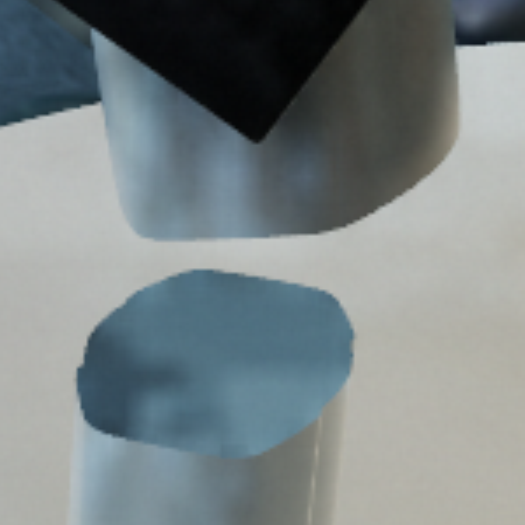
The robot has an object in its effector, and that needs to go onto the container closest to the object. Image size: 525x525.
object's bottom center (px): (291, 151)
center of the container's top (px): (219, 351)
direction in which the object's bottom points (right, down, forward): [0.14, 0.91, 0.40]
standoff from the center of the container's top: 21 mm
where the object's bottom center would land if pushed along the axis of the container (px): (271, 354)

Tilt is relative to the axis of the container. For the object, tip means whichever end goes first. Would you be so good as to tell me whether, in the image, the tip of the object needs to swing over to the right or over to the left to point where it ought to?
It needs to swing 12° over to the left.

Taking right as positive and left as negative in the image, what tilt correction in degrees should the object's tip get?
-12°

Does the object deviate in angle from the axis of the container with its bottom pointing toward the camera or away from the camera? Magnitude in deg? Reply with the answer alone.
toward, 4°

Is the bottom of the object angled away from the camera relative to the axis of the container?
no
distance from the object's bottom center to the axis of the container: 5 mm
